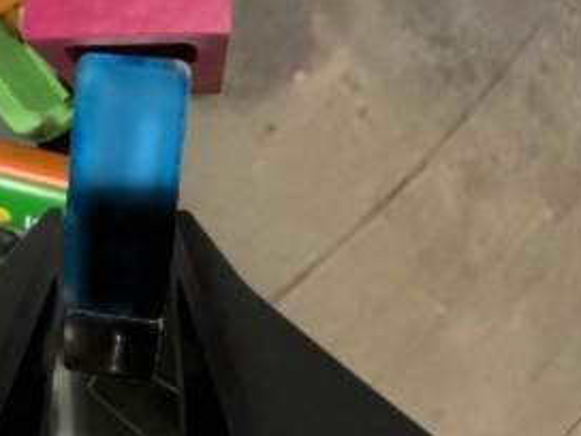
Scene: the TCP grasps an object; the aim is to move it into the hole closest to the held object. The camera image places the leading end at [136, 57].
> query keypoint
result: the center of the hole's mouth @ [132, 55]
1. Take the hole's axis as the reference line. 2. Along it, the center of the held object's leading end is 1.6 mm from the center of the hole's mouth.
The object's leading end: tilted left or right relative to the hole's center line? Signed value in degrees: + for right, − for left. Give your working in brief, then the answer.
Leading end at [136, 57]
50 mm back along its center line: [116, 272]
If it were straight, that would be at [130, 286]
The difference has a component of 15.3 px left
At about 4.5 px/mm, that's 15.3 / 4.5 = 3.4 mm
Its back end leans asin(3.4 / 50) = 4° that way, so its leading end points right
Final answer: +4
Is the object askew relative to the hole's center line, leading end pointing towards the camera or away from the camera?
towards
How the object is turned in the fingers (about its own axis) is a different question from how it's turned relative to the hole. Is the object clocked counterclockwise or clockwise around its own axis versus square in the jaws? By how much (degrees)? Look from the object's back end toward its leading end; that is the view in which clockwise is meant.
counterclockwise, 8 degrees
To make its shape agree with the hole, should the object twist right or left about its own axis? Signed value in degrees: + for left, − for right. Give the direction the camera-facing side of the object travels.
+1
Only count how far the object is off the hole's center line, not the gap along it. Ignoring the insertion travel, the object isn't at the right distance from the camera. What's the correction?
Move it farther from the camera.
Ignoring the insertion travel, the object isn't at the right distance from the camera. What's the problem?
It's too close to the camera.
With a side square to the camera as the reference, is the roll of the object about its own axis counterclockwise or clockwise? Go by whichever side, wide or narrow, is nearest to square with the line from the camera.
counterclockwise
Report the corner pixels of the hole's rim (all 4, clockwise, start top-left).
[59, 46], [197, 42], [198, 63], [76, 66]
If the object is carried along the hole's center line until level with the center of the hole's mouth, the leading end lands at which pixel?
[136, 50]
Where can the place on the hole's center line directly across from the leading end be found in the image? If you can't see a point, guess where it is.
[132, 61]
